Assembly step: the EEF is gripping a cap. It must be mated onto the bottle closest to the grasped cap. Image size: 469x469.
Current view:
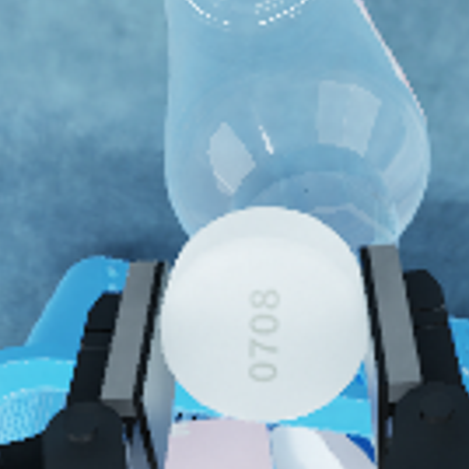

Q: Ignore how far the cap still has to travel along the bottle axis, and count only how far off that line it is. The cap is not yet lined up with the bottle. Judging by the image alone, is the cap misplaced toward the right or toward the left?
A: Toward the left
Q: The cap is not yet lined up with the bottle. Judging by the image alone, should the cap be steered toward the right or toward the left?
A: Toward the right
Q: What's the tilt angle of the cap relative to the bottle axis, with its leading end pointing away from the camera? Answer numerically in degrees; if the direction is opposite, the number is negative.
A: 16.9
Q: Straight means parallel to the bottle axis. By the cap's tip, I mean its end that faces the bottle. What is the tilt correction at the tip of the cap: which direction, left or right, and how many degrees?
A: Left, 3.8°
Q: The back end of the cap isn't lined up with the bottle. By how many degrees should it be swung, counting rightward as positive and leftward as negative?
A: +3.8°
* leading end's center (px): (266, 295)
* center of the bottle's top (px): (321, 267)
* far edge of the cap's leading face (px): (280, 378)
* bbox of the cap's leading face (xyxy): [169, 204, 362, 379]
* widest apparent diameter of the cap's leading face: 193 px
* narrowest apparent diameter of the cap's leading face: 173 px
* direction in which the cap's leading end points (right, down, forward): [0.14, -0.21, 0.97]
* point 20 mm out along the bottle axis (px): (337, 338)
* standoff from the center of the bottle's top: 7.4 mm
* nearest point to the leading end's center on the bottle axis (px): (327, 292)
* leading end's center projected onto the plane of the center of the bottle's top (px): (262, 270)
